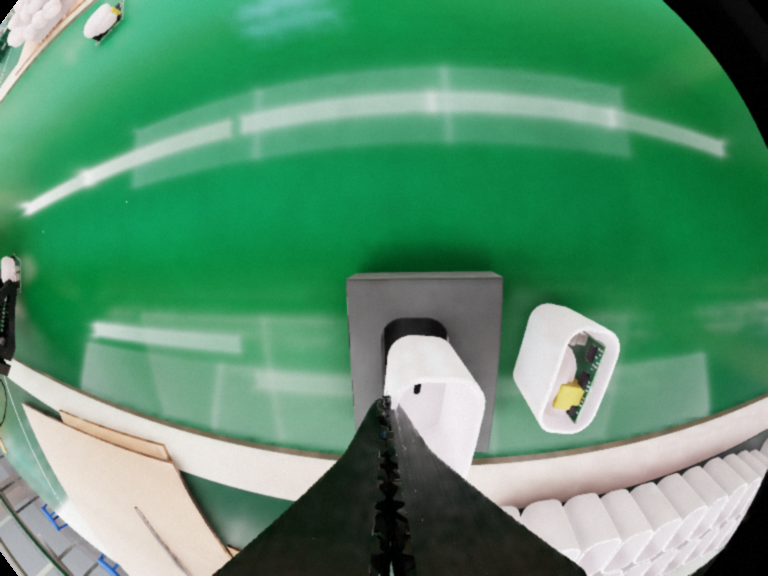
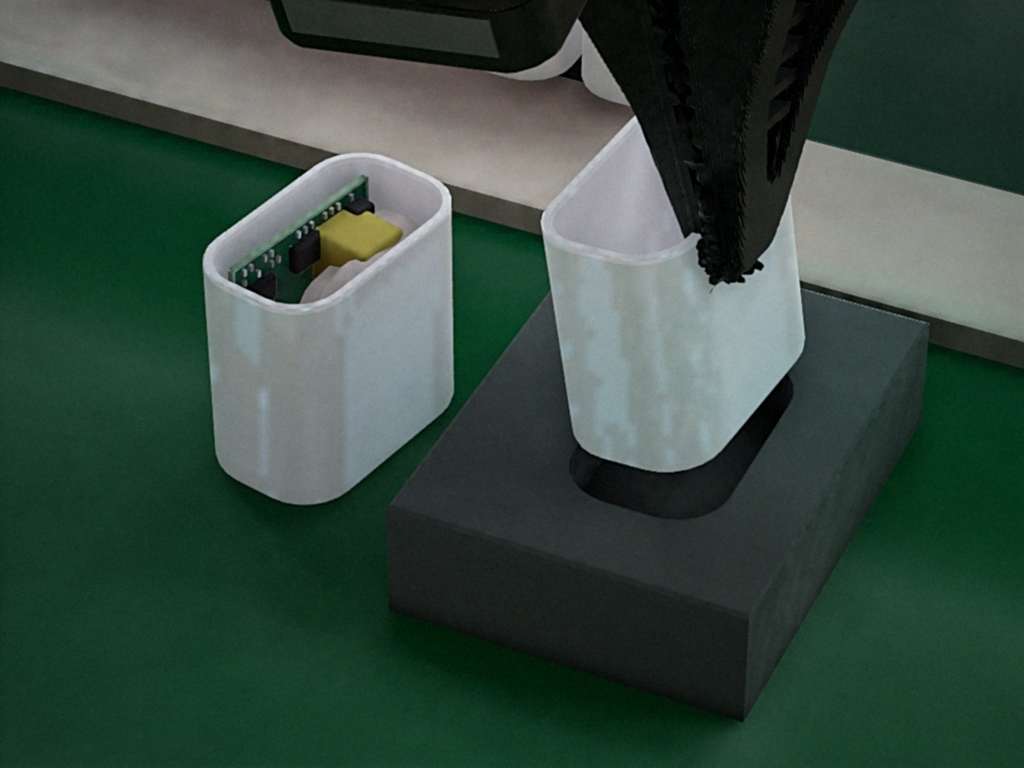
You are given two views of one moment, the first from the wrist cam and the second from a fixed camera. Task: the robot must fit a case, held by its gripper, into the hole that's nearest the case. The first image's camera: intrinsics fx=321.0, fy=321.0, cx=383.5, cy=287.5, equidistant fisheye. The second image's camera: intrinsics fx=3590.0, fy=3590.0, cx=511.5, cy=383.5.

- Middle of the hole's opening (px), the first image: (414, 370)
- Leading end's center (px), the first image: (417, 386)
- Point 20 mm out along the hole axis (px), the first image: (413, 392)
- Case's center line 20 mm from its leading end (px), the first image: (423, 410)
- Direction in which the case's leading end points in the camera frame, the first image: [-0.01, -0.13, 0.99]
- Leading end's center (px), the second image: (690, 388)
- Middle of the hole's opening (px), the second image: (682, 427)
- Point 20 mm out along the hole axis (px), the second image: (686, 330)
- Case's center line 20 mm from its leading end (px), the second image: (677, 289)
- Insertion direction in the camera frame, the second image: [0.00, 0.78, 0.63]
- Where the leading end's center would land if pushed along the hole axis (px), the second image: (689, 405)
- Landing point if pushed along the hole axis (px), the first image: (417, 382)
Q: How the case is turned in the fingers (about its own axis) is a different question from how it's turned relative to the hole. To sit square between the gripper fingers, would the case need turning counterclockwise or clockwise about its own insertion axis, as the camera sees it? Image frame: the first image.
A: Counterclockwise
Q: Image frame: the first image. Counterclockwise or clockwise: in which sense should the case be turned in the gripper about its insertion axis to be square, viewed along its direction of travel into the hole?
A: Counterclockwise
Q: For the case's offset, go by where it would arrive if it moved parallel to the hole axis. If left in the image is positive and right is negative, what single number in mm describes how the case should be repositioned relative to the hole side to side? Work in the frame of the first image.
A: +1 mm
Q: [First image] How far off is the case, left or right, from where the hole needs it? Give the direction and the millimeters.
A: 1 mm right
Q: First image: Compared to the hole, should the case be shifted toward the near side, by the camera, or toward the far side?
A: Toward the near side, 6 mm.
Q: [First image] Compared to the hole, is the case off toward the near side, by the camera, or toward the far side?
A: Toward the far side, 6 mm.
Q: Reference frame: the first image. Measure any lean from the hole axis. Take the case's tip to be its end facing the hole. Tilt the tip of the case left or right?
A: Right
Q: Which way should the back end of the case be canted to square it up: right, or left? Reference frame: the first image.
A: It should be canted left.
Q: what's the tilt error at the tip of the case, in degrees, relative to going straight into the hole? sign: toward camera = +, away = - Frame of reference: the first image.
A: -2°
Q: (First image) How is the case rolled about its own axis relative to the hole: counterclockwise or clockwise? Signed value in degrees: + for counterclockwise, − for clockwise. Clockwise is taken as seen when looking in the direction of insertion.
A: -7
